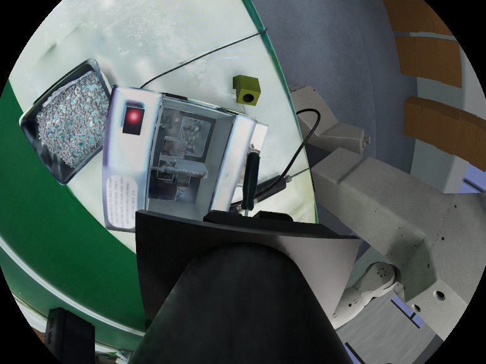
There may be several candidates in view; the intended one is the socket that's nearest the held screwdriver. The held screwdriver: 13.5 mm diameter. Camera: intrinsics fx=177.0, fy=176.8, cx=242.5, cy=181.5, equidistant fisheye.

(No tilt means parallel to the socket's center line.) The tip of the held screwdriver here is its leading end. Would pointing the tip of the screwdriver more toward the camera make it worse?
Yes

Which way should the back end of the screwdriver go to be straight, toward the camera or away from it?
Toward the camera, by 7.6°.

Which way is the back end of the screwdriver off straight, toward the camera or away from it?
Away from the camera, by 7.6°.

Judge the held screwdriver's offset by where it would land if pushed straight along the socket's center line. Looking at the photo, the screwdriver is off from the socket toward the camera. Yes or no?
No

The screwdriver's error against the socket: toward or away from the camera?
Away

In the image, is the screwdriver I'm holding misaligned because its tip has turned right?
Yes

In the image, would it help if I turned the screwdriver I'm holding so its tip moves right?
No
